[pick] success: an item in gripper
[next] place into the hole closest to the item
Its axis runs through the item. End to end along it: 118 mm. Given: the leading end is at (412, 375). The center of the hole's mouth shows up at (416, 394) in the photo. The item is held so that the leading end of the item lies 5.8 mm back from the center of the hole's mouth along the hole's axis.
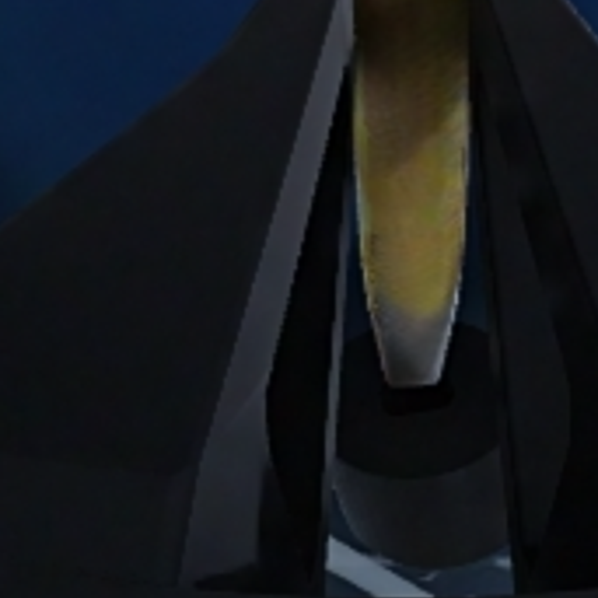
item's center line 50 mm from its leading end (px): (411, 181)
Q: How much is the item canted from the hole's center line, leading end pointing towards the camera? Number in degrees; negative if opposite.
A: -10
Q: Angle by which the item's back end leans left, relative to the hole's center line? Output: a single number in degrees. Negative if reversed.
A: -6
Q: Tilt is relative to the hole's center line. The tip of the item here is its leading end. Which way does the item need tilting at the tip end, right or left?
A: Right
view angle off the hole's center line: 37°
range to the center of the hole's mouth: 18.7 cm
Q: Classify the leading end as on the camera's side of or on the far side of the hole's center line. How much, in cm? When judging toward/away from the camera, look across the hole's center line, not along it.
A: camera's side, 0.05 cm
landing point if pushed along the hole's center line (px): (417, 396)
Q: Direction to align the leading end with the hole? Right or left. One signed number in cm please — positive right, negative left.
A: -0.02
